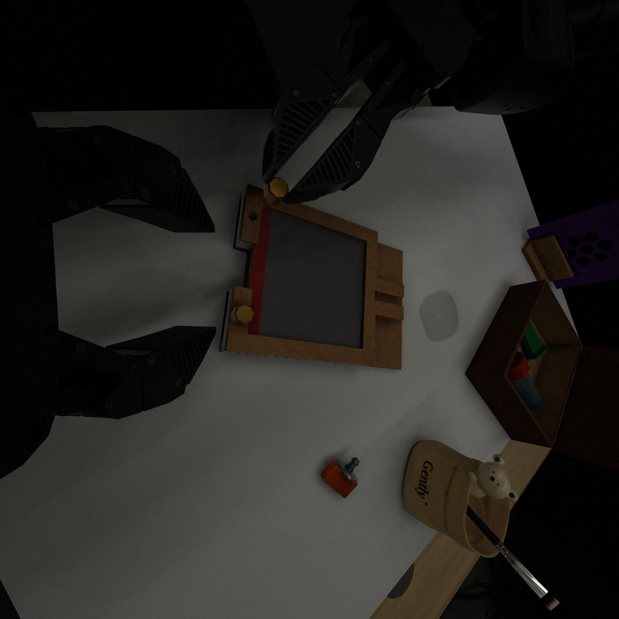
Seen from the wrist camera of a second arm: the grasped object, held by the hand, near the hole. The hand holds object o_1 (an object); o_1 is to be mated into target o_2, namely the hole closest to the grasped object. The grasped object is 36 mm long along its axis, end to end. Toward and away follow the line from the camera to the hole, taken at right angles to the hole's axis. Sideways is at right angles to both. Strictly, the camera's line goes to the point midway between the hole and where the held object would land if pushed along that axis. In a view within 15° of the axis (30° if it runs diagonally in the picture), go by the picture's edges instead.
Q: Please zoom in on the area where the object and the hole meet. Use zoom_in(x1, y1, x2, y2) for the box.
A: zoom_in(220, 180, 320, 280)
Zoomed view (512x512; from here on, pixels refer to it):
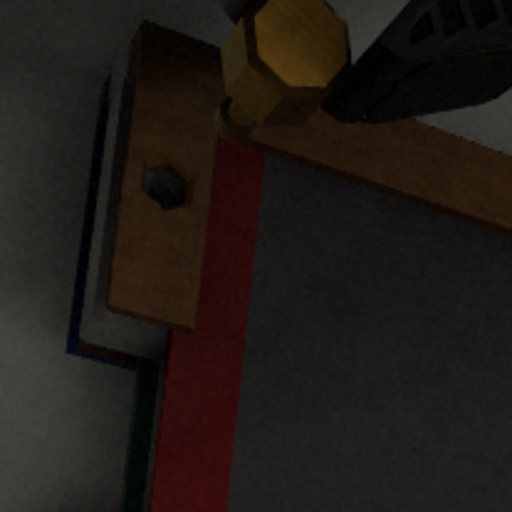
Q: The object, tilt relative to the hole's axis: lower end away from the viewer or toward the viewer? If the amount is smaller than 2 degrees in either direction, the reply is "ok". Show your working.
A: If it were straight, the object would be seen about 34° from end-on
It's seen about 26° from end-on
Its rear end leans 34 - 26 = 8° toward the viewer, so its lower end points away from the viewer
Answer: Away
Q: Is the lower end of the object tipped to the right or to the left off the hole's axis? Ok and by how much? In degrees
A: 0 degrees
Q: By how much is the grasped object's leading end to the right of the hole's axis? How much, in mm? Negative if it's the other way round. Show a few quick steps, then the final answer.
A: Lower end at (225, 132), hole at (167, 183)
Gap along the axis ≈ 22.3 mm
Pushed straight in, it lands at (177, 190)
Its miss has a component of 12.5 px to the right
Scale that way ≈ 6.3 px/mm
Offset = 12.5 / 6.3 = 2.0 mm
Answer: 2.0
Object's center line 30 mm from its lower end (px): (286, 57)
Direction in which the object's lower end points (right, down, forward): [-0.41, 0.03, 0.91]
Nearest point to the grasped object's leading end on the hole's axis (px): (214, 124)
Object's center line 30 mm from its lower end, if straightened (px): (303, 37)
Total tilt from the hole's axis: 8 degrees
